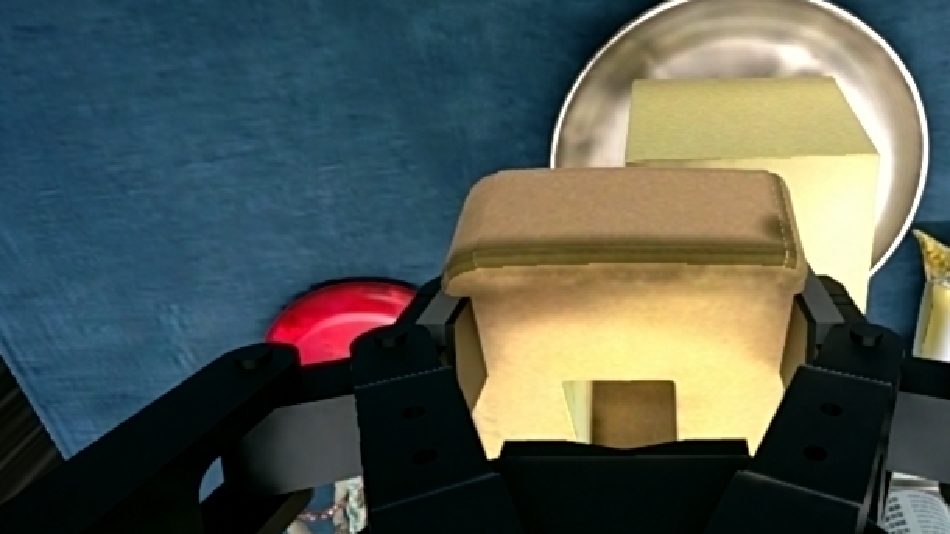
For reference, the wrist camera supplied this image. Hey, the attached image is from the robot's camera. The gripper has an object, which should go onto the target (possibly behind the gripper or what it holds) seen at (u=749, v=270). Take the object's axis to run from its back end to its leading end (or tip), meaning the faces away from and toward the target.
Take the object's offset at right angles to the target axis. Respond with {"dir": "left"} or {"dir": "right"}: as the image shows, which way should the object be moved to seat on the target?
{"dir": "right"}
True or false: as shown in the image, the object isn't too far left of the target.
False
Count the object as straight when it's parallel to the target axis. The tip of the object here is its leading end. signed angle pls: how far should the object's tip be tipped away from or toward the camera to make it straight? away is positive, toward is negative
+12.9°
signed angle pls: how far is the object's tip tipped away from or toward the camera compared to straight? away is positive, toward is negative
-12.9°
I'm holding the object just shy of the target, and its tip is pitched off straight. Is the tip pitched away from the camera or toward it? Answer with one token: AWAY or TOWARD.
TOWARD
